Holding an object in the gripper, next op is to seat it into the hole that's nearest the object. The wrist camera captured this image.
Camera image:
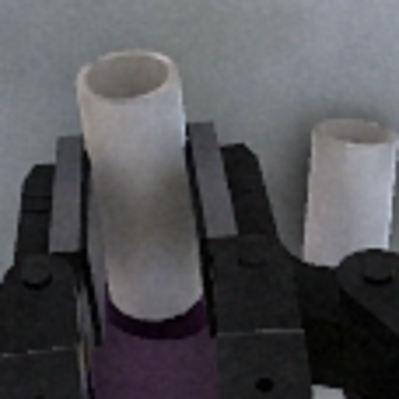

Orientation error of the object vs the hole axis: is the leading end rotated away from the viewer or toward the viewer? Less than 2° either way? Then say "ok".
away

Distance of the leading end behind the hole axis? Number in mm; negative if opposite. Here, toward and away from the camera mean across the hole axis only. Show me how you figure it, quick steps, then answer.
Leading end at [155, 286], hole at [156, 311]
Gap along the axis ≈ 6.5 mm
Pushed straight in, it lands at [154, 315]
Its miss has a component of 4.1 px toward the viewer
Scale that way ≈ 2.48 px/mm
Offset = 4.1 / 2.48 = 1.7 mm
=> -1.7

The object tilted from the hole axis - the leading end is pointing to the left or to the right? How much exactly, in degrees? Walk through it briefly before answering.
Leading end at [155, 286]
50 mm back along its center line: [126, 75]
If it were straight, that would be at [168, 51]
The difference has a component of 39.8 px to the left
At about 5.28 px/mm, that's 39.8 / 5.28 = 7.5 mm
Its back end leans asin(7.5 / 50) = 9° that way, so its leading end points to the right
=> 9° right
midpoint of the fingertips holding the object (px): [142, 187]
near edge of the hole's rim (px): [154, 340]
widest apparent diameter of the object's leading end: 94 px
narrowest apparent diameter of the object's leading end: 64 px
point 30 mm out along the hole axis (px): [163, 175]
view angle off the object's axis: 49°
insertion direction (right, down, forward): [-0.03, 0.98, 0.21]
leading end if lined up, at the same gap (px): [157, 282]
